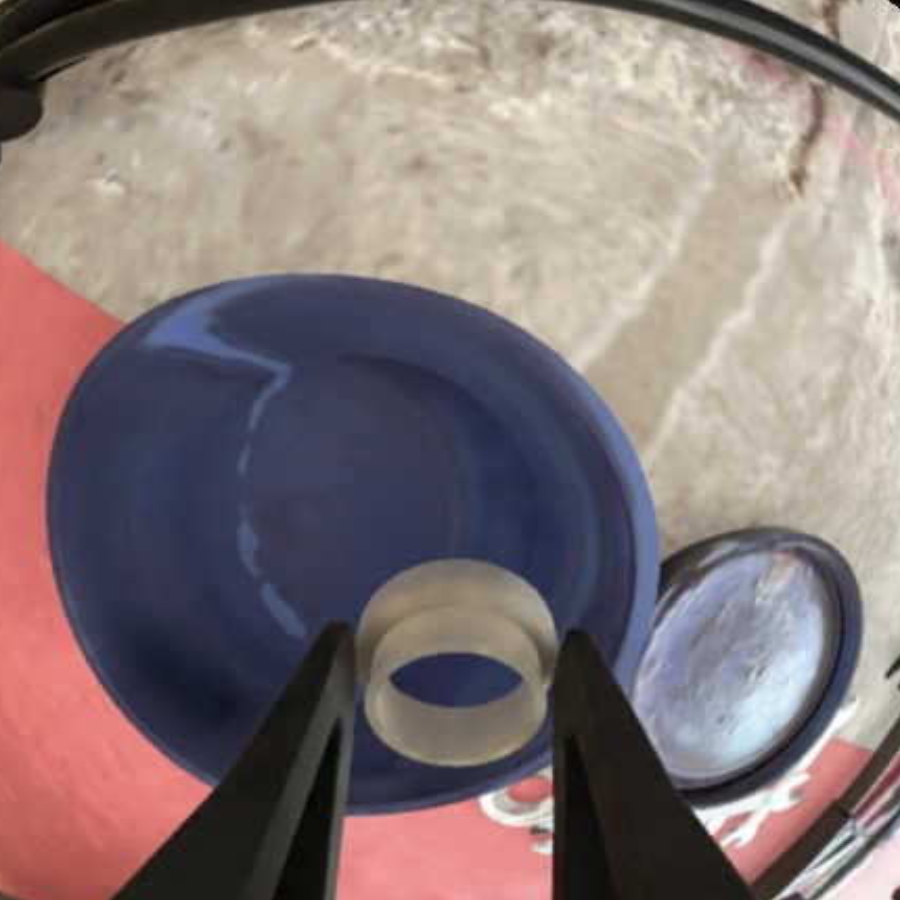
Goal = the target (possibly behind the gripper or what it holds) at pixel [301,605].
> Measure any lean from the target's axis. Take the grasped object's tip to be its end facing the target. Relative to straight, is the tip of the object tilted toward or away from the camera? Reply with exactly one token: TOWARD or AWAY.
TOWARD

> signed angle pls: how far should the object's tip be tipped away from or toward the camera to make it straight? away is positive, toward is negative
+7°

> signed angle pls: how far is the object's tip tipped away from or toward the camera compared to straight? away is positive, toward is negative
-7°

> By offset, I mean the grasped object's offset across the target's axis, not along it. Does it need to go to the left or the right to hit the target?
left
